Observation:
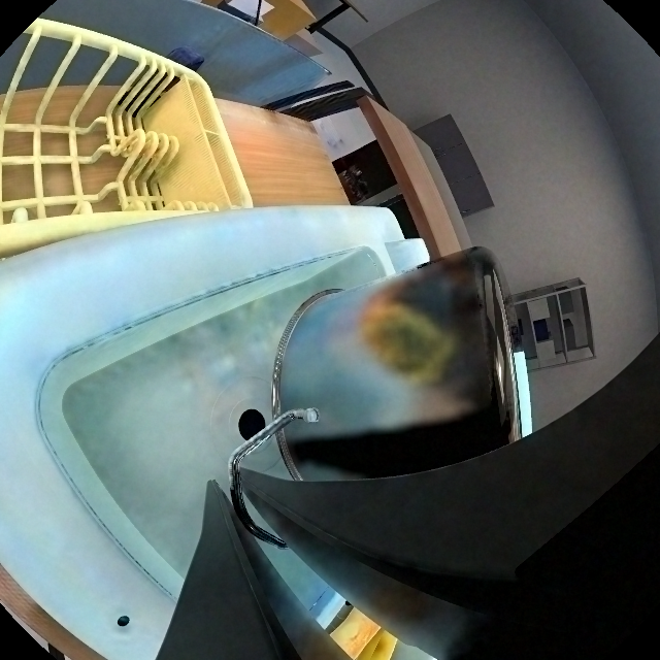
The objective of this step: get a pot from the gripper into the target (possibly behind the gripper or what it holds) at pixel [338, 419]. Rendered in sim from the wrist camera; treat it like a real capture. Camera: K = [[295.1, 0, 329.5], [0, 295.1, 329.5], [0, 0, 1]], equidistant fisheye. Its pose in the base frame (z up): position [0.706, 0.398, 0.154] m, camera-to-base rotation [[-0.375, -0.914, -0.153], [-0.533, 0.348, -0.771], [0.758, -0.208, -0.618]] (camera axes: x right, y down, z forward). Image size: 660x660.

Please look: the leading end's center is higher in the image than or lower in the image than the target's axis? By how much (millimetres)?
higher, 7.4 mm
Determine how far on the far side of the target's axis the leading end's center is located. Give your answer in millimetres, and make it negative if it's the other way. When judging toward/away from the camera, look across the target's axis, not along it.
12.6
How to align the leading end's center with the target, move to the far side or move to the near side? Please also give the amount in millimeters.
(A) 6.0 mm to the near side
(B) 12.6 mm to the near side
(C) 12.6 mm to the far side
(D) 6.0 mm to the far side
B
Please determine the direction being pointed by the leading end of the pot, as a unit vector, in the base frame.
[0.01, 0.01, -1.00]
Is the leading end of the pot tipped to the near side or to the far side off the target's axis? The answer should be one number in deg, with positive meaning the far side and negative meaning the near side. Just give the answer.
-0.5
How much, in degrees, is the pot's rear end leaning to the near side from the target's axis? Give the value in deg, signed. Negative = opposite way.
-0.5
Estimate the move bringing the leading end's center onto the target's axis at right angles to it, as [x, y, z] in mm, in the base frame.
[0.2, 14.6, 0.0]
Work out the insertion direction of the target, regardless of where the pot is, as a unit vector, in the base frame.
[0.00, 0.00, -1.00]
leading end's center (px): x=360, y=399
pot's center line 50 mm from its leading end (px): x=480, y=385
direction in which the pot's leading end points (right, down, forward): [-0.76, 0.20, 0.61]
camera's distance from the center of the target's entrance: 11.5 cm
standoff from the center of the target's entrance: 2.1 mm
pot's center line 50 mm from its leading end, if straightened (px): x=480, y=385
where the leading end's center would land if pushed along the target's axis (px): x=356, y=400
